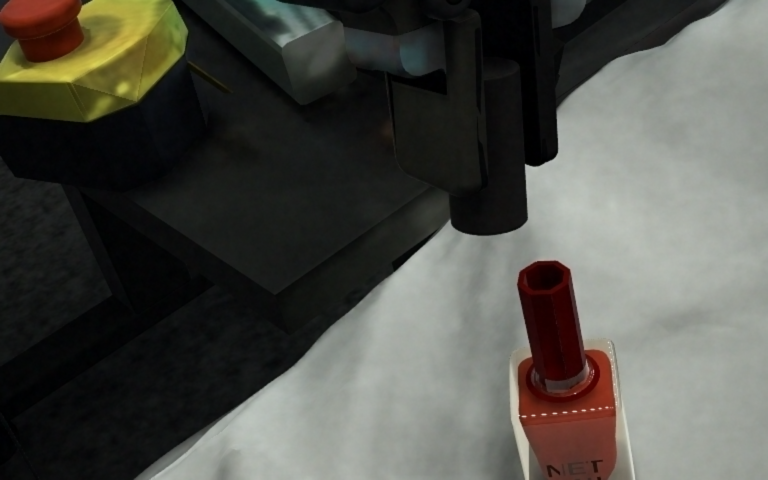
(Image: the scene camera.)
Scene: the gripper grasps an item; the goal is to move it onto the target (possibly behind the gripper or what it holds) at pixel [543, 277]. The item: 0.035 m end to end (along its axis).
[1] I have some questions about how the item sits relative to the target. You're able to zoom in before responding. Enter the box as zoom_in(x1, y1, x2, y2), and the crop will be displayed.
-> zoom_in(370, 130, 620, 380)
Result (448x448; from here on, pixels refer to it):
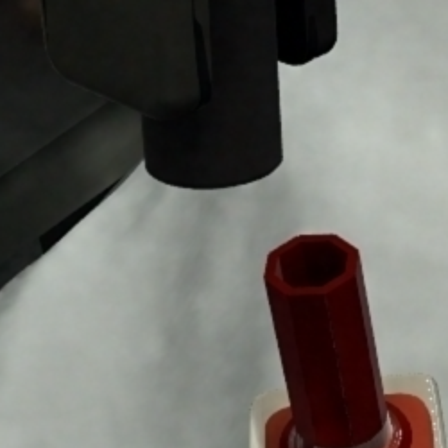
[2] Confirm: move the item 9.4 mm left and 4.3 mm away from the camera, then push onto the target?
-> Not yet. That move goes the wrong way. Tilt the item's rear end 7 degrees left and 13 degrees toward the camera, pivoting on its lower end. Shift the item 9.4 mm right and 4.3 mm away from the camera. Then slide it straight on.
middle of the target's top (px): (311, 263)
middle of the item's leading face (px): (213, 162)
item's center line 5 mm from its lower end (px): (211, 124)
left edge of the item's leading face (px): (144, 168)
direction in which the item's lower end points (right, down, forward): [0.10, 0.91, 0.40]
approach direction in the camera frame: [0.22, 0.78, 0.59]
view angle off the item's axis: 67 degrees
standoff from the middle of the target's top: 22.3 mm
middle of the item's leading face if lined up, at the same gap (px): (284, 126)
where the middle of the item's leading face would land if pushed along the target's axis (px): (243, 299)
